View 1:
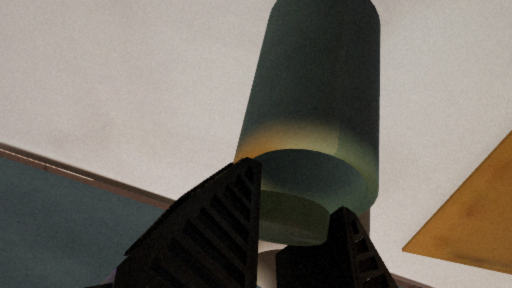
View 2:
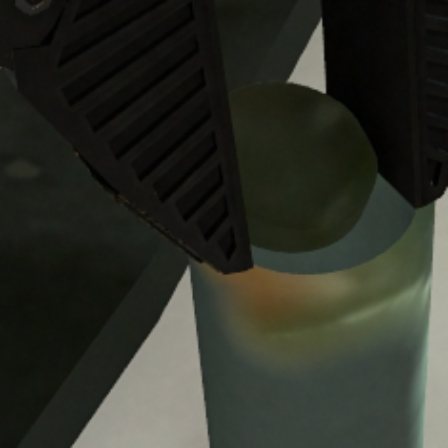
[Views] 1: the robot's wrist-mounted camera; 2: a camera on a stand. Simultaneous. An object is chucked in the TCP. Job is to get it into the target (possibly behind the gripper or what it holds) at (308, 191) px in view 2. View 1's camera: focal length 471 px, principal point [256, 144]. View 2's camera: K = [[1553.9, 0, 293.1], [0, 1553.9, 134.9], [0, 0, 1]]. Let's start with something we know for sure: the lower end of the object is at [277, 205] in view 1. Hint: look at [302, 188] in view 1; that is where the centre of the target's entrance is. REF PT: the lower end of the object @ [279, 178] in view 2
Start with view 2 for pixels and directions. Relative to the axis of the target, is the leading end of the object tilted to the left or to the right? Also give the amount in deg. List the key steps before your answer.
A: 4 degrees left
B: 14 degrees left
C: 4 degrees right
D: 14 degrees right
Leading end at [279, 178]
10 mm back along its center line: [294, 137]
If it were straight, that would be at [277, 128]
The difference has a component of 17.1 px to the right
At about 7.15 px/mm, that's 17.1 / 7.15 = 2.4 mm
Its tail end leans asin(2.4 / 10) = 14° that way, so its leading end points to the left
Final answer: B
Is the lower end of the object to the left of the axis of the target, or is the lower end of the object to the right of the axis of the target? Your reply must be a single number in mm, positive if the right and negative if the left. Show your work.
Leading end at [279, 178], target at [308, 191]
Gap along the axis ≈ 7.2 mm
Pushed straight in, it lands at [281, 212]
Its miss has a component of 28.4 px to the left
Scale that way ≈ 6.72 px/mm
Offset = 28.4 / 6.72 = 4.2 mm
Final answer: -4.2
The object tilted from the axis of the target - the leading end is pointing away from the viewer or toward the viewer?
away
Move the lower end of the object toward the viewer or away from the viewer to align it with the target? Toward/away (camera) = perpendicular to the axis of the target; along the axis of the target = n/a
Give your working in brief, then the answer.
View 2: leading end at [279, 178], target at [308, 191]
View 1: leading end at [277, 205], target at [302, 188]
Let g be the gap along the axis, d the offset away from view 2's camera, and s the offset to the right in view 2
s ≈ -4.2 mm
In view 2 it looks 2.0 mm out along the axis: 0.69 g + 0.72 d + 0.01 s = 2.0
In view 1 it looks 5.1 mm out along the axis: 0.84 g - 0.27 d + 0.48 s = 5.1
Solving: g = 7.2 mm, d = -4.0 mm
Final answer: away
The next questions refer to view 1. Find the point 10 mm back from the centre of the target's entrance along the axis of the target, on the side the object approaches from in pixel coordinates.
[298, 222]
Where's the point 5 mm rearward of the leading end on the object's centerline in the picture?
[273, 225]
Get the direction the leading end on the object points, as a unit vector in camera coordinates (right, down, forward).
[0.17, -0.92, 0.36]
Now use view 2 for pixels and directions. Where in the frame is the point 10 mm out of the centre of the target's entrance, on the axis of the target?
[307, 143]
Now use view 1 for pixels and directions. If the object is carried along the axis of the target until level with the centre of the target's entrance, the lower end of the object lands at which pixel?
[281, 181]
